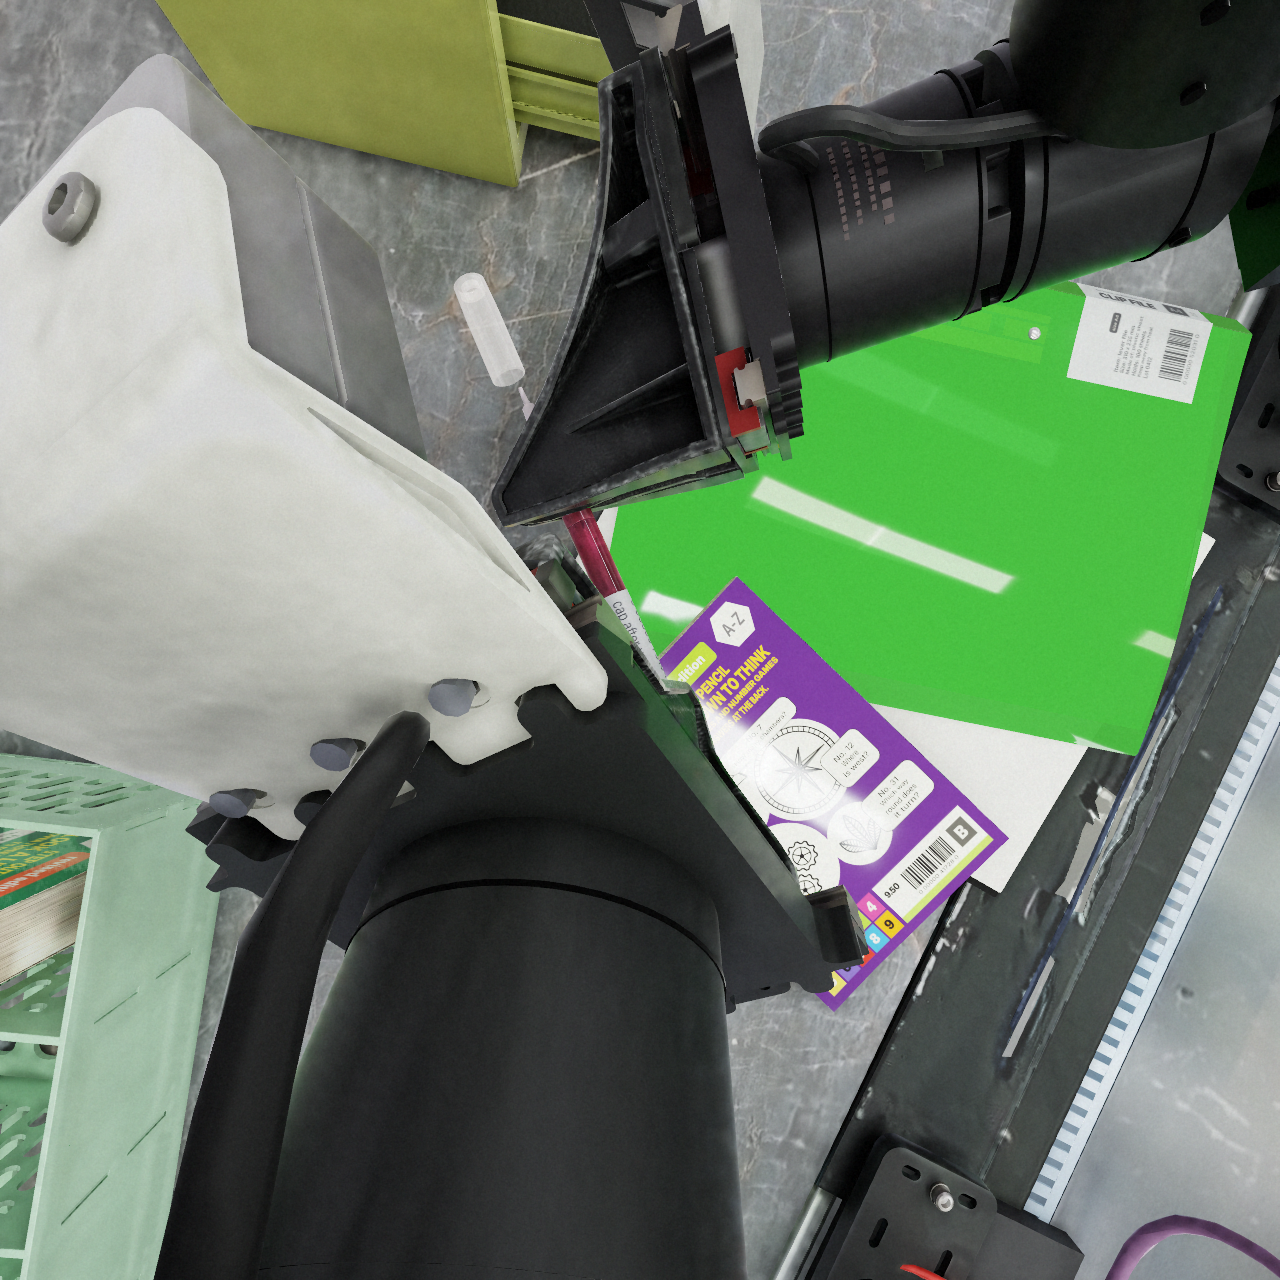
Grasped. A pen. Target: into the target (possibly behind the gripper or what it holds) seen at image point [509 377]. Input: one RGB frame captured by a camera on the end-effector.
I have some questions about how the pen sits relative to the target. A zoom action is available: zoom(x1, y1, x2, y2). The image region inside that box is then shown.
zoom(460, 340, 560, 440)
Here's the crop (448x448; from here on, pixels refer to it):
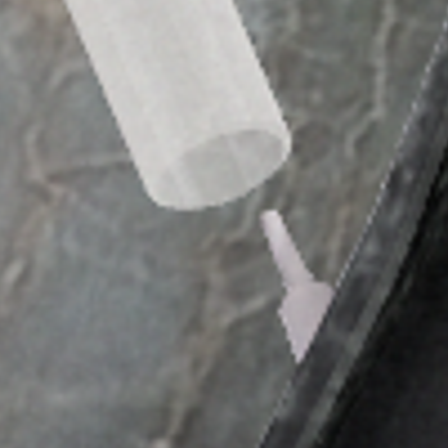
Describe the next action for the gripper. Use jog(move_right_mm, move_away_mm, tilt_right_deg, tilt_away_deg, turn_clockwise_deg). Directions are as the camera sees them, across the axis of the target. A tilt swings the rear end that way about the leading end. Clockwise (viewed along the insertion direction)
jog(-1.9, -1.0, -1, 1, 0)
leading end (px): (268, 215)
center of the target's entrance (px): (221, 169)
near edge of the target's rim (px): (207, 138)
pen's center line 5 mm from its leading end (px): (295, 275)
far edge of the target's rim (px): (233, 197)
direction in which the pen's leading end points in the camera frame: [-0.41, -0.91, 0.02]
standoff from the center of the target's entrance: 4.1 mm
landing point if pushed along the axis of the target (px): (247, 164)
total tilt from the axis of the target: 1°
